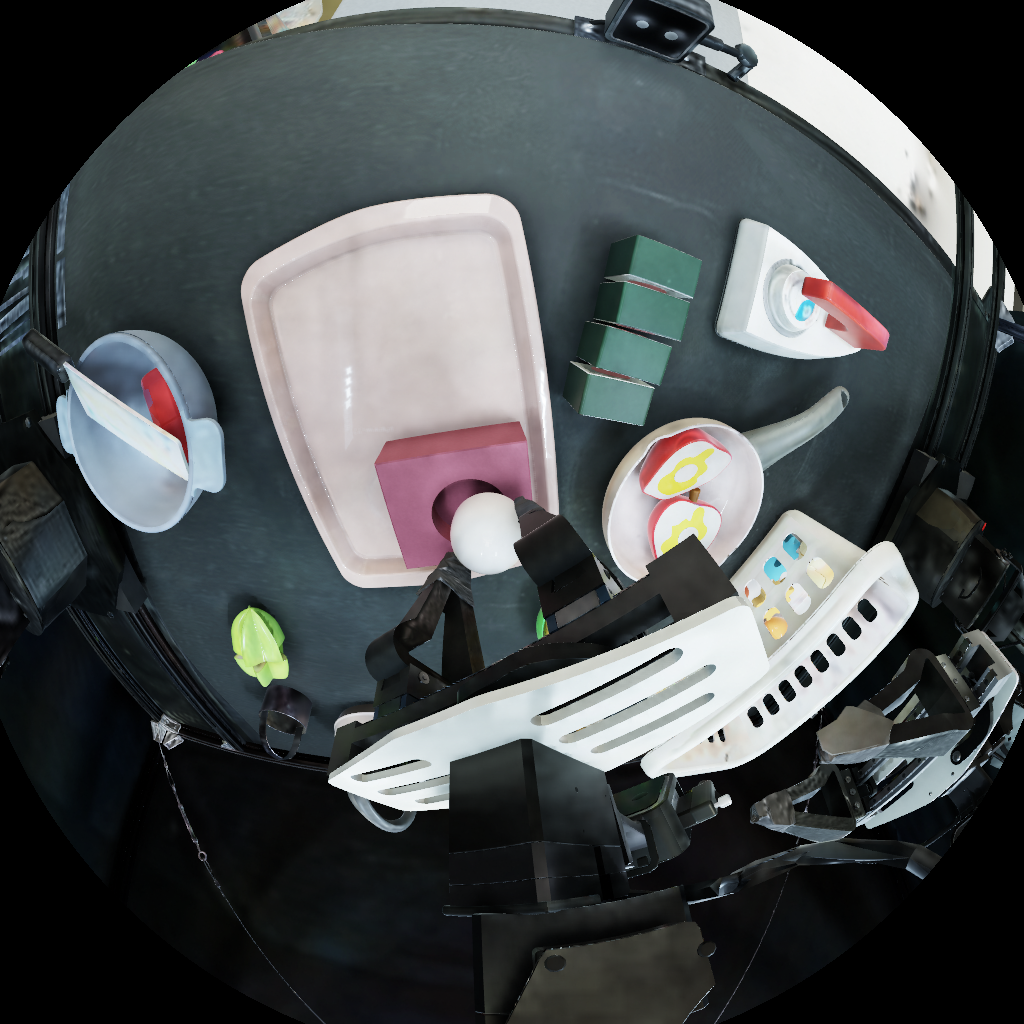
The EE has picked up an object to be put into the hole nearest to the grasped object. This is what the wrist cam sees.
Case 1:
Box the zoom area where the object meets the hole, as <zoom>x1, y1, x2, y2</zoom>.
<zoom>390, 450, 570, 630</zoom>
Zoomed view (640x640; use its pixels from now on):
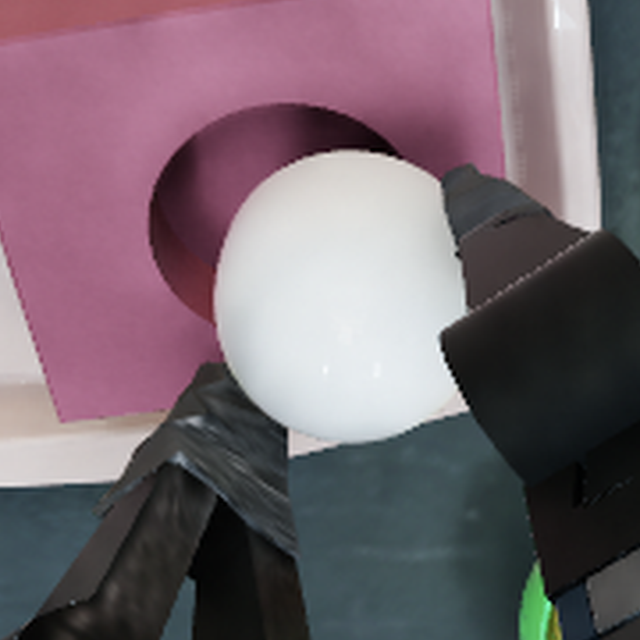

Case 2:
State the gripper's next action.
Tilt the object's tail end 7° right and 8° away from the camera, pivoting on its leading end. Shift the object 10 mm left and 4 mm towards the camera. Then guide it straight in.

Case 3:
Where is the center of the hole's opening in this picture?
x=287, y=229

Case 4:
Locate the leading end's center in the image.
x=356, y=273

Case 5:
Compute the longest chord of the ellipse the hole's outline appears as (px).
279 px

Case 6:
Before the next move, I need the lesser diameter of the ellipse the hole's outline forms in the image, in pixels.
237 px

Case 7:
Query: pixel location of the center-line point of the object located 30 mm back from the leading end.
x=340, y=378

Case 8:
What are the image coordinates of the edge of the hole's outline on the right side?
x=428, y=220

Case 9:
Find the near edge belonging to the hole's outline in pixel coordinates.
x=278, y=102

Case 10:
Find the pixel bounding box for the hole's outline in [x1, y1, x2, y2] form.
[147, 103, 426, 341]

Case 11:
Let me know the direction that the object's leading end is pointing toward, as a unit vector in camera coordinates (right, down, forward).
[0.02, -0.40, 0.92]

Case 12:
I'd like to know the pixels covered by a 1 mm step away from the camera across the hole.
5.8

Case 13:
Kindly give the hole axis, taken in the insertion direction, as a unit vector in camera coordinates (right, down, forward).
[-0.10, -0.52, 0.85]

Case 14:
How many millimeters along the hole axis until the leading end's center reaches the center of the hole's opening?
7 mm

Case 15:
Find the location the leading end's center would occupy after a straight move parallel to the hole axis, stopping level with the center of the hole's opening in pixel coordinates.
x=353, y=249

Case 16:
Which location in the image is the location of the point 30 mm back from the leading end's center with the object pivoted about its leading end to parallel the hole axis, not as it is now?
x=369, y=405
